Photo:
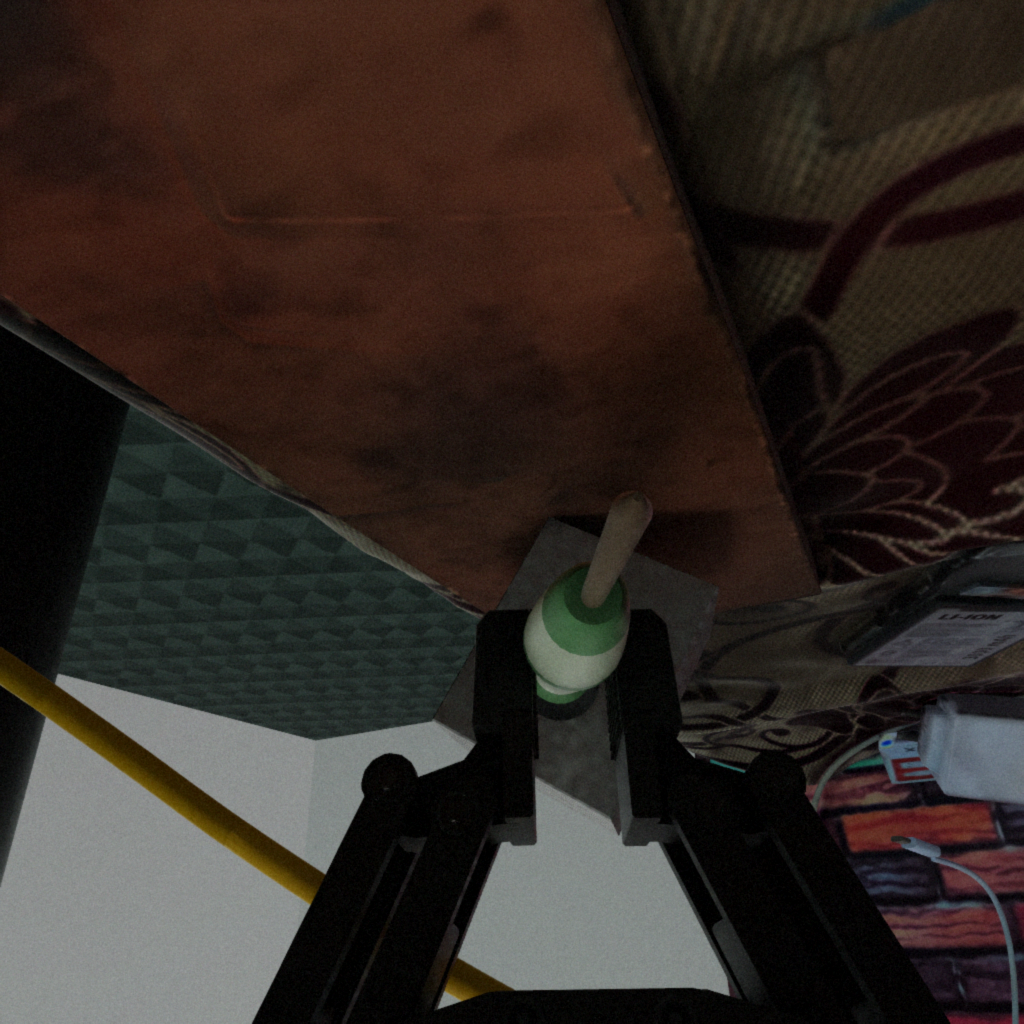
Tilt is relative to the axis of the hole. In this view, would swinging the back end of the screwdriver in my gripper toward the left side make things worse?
No

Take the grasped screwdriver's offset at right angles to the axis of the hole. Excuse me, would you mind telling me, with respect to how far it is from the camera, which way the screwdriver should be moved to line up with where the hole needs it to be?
Farther from the camera

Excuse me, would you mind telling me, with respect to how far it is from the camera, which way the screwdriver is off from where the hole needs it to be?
Too near the camera

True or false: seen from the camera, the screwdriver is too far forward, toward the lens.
True

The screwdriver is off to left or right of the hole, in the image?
Right

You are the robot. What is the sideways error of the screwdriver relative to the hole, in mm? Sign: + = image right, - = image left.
+0.7 mm

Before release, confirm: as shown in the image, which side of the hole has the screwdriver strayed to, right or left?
Right

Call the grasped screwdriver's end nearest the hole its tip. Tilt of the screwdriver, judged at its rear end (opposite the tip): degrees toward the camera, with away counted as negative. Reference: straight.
15°

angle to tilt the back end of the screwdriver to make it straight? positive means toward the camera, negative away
-15°
